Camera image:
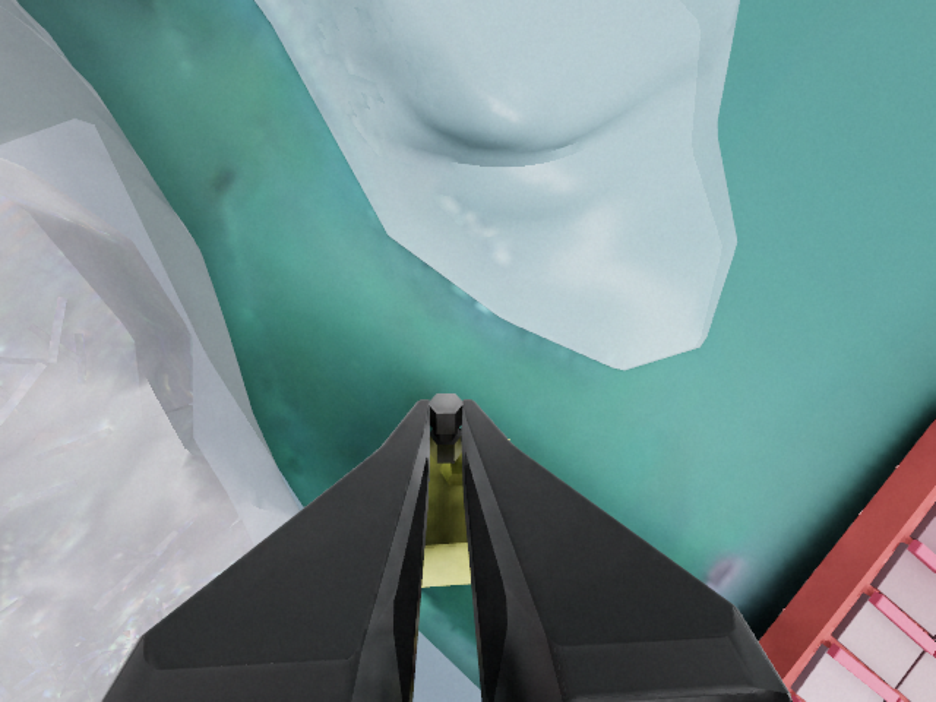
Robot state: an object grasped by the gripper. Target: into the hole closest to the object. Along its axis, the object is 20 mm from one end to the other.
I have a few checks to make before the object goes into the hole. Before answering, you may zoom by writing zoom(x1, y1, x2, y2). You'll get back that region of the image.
zoom(370, 380, 520, 530)
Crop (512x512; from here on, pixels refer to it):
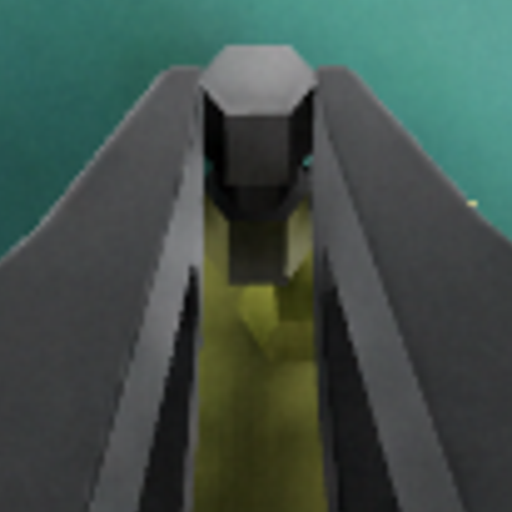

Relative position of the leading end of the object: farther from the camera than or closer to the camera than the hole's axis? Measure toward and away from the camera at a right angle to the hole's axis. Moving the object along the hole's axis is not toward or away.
farther
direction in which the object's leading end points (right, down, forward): [-0.04, 0.86, 0.51]
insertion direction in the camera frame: [0.03, 0.78, 0.63]
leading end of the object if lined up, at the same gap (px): (307, 279)

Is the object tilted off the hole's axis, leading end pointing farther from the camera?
no

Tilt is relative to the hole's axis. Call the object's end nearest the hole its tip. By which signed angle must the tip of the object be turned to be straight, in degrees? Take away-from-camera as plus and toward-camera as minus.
+7.9°

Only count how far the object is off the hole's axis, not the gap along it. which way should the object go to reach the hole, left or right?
right

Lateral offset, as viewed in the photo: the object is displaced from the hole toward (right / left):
Left
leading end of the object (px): (256, 251)
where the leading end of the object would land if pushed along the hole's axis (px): (259, 274)
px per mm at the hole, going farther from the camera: 9.9
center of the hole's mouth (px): (308, 301)
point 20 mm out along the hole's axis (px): (298, 153)
